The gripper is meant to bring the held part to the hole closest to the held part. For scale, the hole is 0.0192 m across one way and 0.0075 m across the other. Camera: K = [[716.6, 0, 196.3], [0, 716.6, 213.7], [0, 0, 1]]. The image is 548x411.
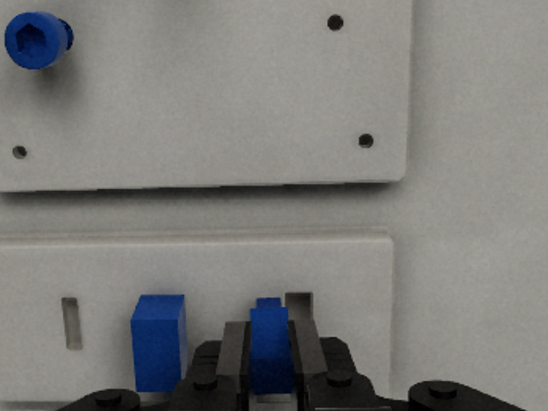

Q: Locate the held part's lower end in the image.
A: (270, 328)

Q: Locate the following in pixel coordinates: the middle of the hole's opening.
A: (299, 324)

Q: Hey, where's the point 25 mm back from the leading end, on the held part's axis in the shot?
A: (272, 374)

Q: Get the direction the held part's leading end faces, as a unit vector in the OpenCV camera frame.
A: [0.08, -0.29, 0.95]

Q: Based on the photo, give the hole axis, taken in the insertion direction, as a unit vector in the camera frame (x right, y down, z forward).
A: [0.09, -0.30, 0.95]

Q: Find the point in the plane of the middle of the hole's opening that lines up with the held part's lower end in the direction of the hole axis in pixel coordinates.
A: (270, 324)

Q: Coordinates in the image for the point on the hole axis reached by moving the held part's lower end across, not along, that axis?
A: (300, 329)

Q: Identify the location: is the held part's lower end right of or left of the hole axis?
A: Left

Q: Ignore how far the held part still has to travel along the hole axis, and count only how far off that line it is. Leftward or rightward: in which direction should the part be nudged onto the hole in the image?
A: Rightward
